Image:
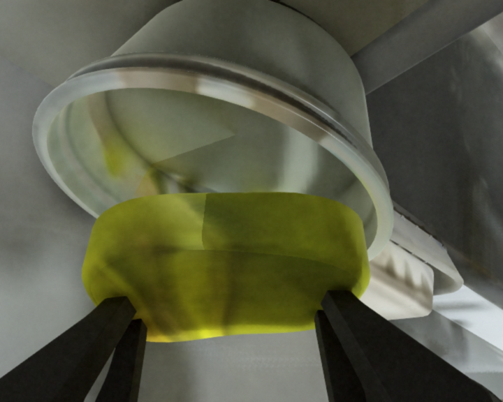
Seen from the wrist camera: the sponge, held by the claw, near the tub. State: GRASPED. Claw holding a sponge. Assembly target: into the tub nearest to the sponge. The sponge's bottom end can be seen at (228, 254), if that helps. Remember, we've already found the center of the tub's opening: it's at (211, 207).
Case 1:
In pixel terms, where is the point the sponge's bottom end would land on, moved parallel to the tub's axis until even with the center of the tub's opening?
(239, 211)
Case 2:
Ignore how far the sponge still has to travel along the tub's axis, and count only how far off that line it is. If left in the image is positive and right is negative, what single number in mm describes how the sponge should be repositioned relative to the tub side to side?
+11 mm
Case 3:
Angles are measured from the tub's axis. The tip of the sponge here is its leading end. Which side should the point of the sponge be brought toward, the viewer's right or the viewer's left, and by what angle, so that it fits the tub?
The viewer's right, 14°
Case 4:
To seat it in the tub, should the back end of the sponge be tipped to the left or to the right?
left
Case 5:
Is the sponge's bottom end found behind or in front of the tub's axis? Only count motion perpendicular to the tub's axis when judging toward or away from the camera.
In front
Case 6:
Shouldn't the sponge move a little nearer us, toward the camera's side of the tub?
No
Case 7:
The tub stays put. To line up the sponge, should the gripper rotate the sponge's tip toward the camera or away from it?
Rotate the tip 6° toward the camera.
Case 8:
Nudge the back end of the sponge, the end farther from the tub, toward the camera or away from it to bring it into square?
Away from it
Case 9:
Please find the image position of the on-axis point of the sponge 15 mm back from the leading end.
(229, 295)
